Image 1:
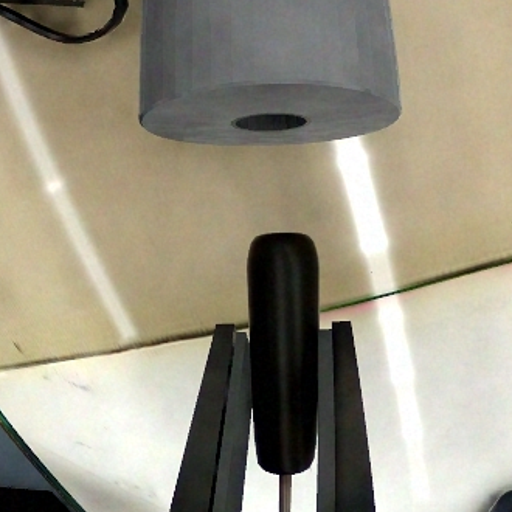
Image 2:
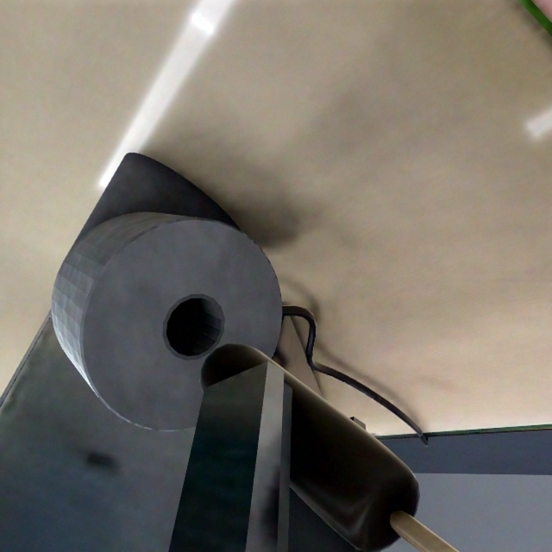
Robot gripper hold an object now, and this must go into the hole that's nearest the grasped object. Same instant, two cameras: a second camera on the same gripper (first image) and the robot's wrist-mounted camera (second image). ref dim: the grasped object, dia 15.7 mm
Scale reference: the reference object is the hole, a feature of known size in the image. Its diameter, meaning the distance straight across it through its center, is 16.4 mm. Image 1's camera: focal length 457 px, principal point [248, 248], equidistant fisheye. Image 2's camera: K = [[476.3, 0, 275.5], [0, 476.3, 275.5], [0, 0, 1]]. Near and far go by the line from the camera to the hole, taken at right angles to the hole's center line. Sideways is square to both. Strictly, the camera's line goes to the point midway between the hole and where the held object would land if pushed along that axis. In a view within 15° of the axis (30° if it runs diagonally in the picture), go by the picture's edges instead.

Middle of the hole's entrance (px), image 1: [271, 123]
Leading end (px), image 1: [281, 233]
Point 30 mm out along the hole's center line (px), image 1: [275, 252]
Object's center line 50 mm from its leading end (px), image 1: [285, 454]
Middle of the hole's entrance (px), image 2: [194, 327]
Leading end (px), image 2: [224, 368]
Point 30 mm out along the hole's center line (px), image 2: [252, 358]
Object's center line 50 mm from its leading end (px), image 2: [376, 501]
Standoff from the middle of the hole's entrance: 25.7 mm
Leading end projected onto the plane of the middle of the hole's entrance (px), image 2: [179, 339]
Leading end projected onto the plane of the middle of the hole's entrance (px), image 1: [277, 117]

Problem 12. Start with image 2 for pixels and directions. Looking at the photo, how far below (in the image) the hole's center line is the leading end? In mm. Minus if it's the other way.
5.1

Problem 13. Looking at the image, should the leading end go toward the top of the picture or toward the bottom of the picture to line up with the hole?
Up

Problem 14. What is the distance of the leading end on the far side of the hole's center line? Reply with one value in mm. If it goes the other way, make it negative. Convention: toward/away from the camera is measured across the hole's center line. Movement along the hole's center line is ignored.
-2.1

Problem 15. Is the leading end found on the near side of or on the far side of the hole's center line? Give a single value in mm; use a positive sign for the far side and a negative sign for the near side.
-2.1

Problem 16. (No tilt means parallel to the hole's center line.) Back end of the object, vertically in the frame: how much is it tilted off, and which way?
5°, down

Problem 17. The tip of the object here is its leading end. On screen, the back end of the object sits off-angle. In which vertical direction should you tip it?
Up

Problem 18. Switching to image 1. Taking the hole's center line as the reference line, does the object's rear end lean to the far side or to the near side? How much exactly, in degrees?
Near side, 5°
